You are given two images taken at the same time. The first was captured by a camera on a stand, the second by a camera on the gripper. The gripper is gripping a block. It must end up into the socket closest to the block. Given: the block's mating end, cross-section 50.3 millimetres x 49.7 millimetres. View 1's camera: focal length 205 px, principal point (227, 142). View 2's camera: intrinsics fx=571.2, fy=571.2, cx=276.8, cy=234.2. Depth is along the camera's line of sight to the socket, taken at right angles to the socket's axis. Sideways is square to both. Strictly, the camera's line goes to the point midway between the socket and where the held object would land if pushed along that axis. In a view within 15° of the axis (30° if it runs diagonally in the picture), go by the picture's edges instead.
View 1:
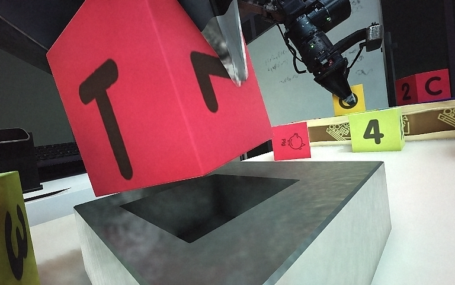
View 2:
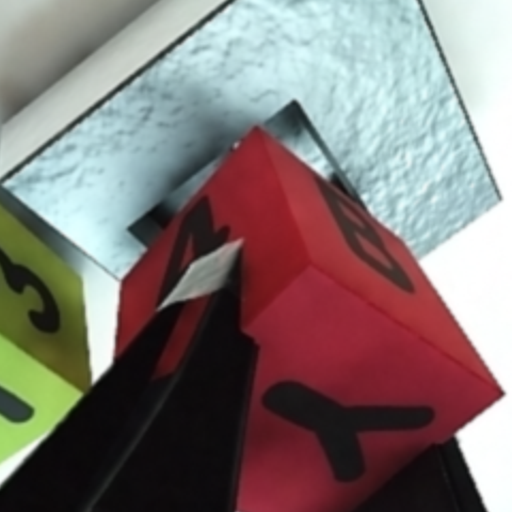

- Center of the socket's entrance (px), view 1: (208, 193)
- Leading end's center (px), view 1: (193, 164)
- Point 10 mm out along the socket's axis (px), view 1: (204, 167)
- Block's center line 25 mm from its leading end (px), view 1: (173, 101)
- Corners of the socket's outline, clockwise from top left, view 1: (118, 206), (215, 173), (300, 179), (189, 243)
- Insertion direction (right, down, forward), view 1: [0.15, 0.99, 0.05]
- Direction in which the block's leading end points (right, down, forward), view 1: [0.30, 0.95, 0.04]
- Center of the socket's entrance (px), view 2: (265, 229)
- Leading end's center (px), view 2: (265, 259)
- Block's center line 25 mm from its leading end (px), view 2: (285, 327)
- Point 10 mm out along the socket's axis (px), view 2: (277, 251)
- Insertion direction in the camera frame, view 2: [-0.32, -0.54, 0.77]
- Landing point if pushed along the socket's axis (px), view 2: (251, 233)
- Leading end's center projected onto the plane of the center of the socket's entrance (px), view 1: (198, 195)
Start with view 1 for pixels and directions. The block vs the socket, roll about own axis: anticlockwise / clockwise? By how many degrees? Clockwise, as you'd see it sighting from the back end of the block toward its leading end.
15° anticlockwise
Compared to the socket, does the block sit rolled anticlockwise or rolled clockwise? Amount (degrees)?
15° anticlockwise
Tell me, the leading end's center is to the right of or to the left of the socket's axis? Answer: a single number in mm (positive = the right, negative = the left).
-3.7
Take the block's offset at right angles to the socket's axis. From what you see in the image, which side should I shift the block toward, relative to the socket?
The right
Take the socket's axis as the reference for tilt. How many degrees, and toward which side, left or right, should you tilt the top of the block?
9 degrees, right
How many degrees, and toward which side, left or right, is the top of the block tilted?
9 degrees, left
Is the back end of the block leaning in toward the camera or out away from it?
away
